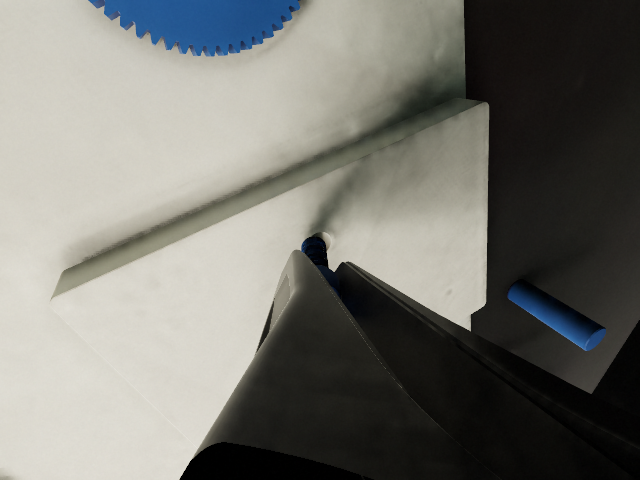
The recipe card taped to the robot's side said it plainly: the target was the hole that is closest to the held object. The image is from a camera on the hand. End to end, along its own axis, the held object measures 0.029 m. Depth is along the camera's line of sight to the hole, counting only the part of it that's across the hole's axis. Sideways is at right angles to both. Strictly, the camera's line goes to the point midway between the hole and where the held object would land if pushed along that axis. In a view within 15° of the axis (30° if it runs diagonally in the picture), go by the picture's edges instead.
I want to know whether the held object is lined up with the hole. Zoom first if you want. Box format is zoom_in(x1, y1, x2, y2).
zoom_in(250, 200, 350, 300)
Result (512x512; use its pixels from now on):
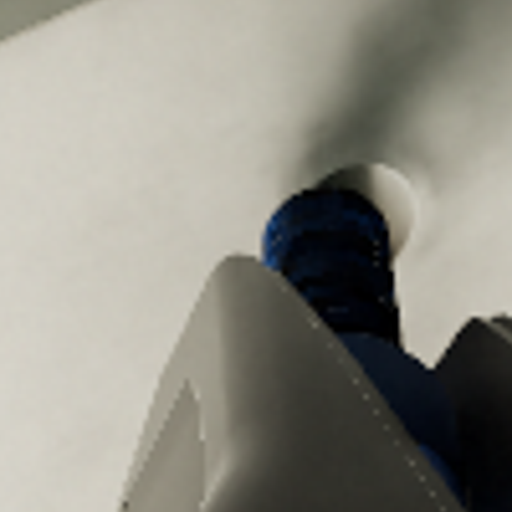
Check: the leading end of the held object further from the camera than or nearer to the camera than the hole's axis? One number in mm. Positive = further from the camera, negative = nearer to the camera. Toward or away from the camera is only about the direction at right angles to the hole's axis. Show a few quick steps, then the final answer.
Leading end at (325,238), hole at (354,226)
Gap along the axis ≈ 3.7 mm
Pushed straight in, it lands at (303,212)
Its miss has a component of 44.2 px nearer to the camera
Scale that way ≈ 12.19 px/mm
Offset = 44.2 / 12.19 = 3.6 mm
Answer: -3.6
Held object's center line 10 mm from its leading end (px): (330,323)
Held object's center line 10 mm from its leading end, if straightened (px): (391,313)
